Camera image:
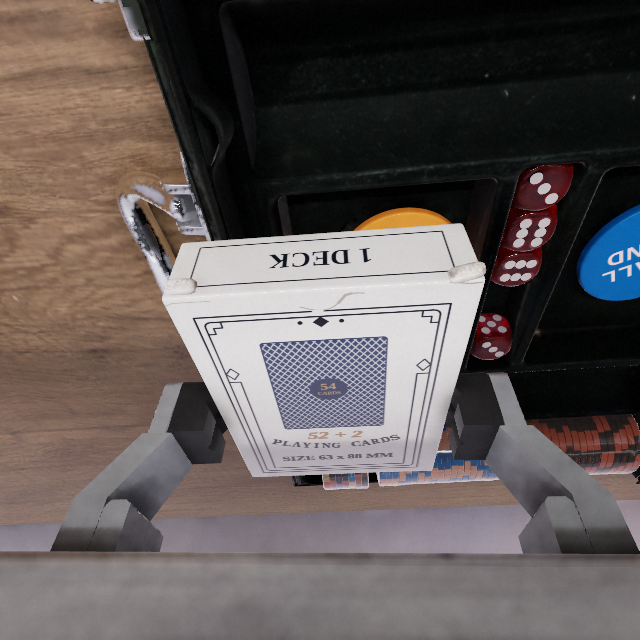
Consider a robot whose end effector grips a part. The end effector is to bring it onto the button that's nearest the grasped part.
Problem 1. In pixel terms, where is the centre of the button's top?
(401,267)
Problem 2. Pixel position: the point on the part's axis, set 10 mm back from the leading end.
(332,381)
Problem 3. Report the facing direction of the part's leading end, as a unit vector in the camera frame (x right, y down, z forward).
[0.00, -0.74, 0.68]
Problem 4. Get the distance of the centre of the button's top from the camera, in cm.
16.7 cm
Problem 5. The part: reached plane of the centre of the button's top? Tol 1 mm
No
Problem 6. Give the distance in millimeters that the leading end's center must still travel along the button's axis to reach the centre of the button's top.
47.6 mm
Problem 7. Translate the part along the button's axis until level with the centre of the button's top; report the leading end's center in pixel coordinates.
(327,257)
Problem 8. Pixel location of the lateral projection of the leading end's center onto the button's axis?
(423,363)
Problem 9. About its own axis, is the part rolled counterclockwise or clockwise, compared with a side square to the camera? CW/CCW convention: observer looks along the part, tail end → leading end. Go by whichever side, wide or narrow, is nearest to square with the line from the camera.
Counterclockwise
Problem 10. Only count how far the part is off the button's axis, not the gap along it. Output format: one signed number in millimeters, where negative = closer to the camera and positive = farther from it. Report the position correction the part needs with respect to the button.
10.6
